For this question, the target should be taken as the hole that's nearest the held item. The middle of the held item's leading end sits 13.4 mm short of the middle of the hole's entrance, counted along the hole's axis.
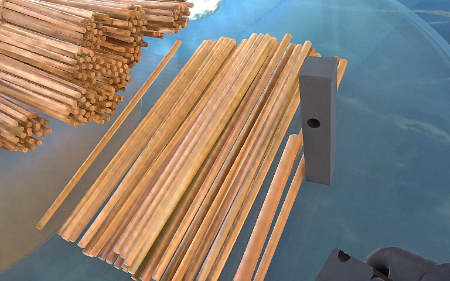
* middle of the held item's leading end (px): (295, 138)
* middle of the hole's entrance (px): (313, 123)
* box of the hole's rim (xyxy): [306, 118, 320, 128]
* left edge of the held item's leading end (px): (289, 136)
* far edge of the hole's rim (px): (312, 127)
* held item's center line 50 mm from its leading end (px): (268, 209)
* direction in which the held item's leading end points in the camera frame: [0.38, -0.71, 0.59]
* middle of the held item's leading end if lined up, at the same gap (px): (308, 139)
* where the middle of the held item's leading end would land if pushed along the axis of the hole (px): (301, 122)
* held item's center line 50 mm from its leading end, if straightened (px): (269, 210)
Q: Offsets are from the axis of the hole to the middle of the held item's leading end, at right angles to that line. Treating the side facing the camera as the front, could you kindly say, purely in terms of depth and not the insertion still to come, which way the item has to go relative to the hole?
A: Toward the front
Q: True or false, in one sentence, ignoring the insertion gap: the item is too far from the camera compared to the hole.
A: True, it is too far from the camera.
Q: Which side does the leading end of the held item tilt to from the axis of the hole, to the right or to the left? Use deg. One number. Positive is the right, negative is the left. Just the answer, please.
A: 0.7
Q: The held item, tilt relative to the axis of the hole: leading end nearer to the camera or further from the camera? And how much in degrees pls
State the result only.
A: further, 0.3°
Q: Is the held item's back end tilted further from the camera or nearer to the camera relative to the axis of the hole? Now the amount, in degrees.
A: nearer, 0.3°
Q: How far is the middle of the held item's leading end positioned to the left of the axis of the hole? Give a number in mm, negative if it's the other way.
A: 7
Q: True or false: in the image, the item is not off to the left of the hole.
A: False
